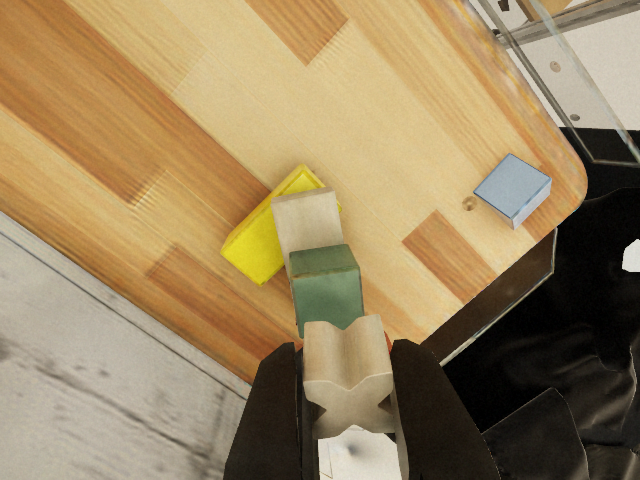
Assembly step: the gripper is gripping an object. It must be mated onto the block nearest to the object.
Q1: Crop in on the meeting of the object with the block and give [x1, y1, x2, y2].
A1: [170, 190, 410, 430]
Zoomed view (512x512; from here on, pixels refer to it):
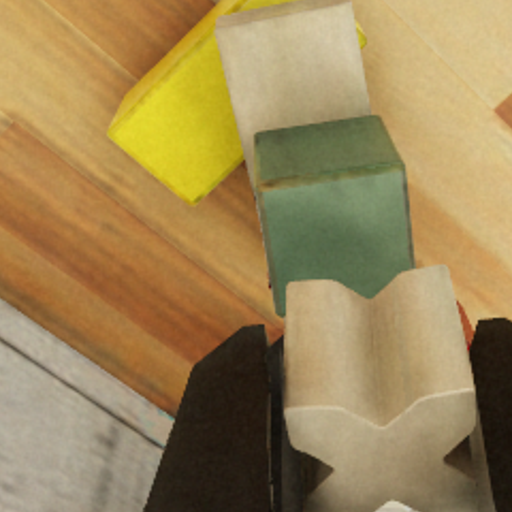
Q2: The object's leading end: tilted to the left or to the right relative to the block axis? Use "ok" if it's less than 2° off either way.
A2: Right
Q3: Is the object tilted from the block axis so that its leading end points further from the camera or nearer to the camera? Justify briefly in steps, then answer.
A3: If it were straight, the object would be seen about 36° from end-on
It's seen about 44° from end-on
Its tail end leans 44 - 36 = 8° further from the camera, so its leading end points nearer to the camera
=> Nearer
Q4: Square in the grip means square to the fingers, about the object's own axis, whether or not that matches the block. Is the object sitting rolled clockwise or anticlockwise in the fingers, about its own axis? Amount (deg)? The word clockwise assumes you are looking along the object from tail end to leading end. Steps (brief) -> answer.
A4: Across its leading end, its midline runs from (296, 340) to (451, 324)
Square in the fingers, that would run from (296, 339) to (451, 325)
So it's rolled about 0°
=> 0°
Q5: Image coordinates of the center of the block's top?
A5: (339, 244)
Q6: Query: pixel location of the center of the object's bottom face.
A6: (373, 332)
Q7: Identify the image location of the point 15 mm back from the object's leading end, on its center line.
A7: (381, 408)
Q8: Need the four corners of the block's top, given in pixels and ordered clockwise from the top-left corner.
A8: (253, 185), (407, 162), (420, 299), (276, 321)
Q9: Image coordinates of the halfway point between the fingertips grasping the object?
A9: (376, 369)
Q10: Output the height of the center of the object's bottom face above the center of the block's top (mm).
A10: 29.0
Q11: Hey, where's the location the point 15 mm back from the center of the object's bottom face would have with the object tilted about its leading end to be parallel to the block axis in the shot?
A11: (389, 395)
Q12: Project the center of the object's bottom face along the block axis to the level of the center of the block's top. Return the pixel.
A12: (351, 243)
